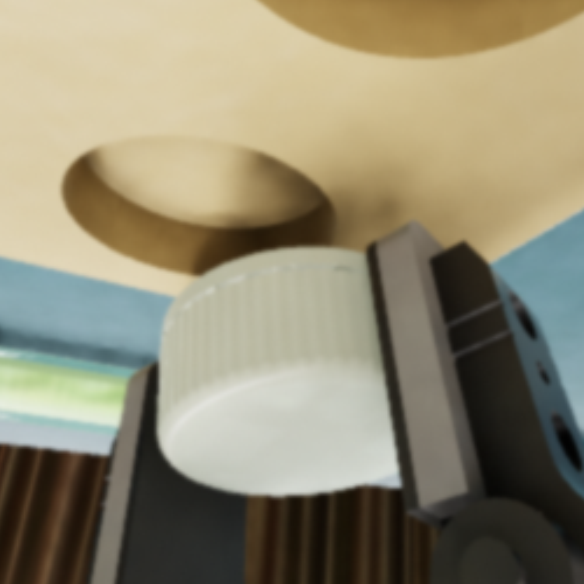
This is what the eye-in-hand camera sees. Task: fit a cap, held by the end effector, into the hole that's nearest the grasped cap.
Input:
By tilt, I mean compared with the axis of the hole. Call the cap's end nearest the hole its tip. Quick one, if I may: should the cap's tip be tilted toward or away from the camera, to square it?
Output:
Toward
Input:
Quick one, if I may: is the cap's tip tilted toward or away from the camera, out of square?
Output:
Away
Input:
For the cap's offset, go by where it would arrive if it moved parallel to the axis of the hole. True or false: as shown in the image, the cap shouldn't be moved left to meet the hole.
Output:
False
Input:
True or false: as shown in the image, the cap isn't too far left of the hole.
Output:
True
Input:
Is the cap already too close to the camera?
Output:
No
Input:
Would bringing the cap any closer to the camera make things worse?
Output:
No
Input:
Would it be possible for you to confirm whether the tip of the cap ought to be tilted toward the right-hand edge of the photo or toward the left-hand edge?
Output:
It ought to be tilted toward the right-hand edge.
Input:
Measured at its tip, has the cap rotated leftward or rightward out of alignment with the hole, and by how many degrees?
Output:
Leftward, 7°
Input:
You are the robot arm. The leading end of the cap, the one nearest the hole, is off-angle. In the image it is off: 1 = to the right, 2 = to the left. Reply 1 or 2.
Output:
2
